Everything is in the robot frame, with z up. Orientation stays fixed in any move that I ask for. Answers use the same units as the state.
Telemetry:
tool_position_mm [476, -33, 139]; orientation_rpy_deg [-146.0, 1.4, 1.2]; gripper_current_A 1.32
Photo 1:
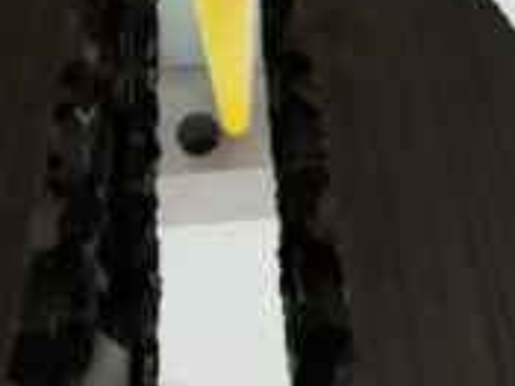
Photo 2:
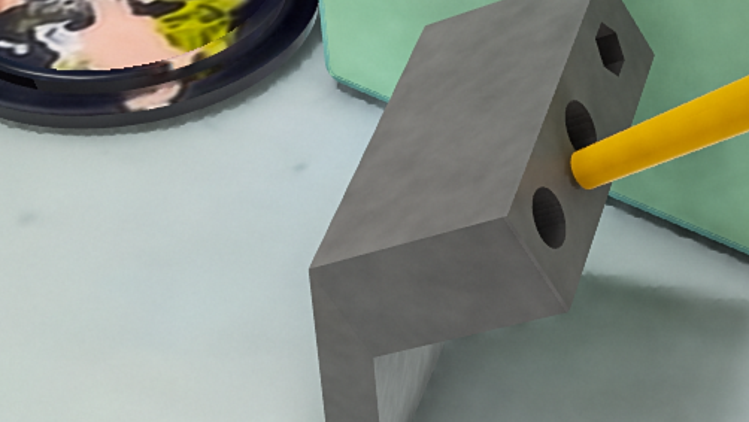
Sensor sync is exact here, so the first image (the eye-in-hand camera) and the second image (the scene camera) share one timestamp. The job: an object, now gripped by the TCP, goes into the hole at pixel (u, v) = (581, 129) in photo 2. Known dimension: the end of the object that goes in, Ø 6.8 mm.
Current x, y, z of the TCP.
[476, -33, 139]
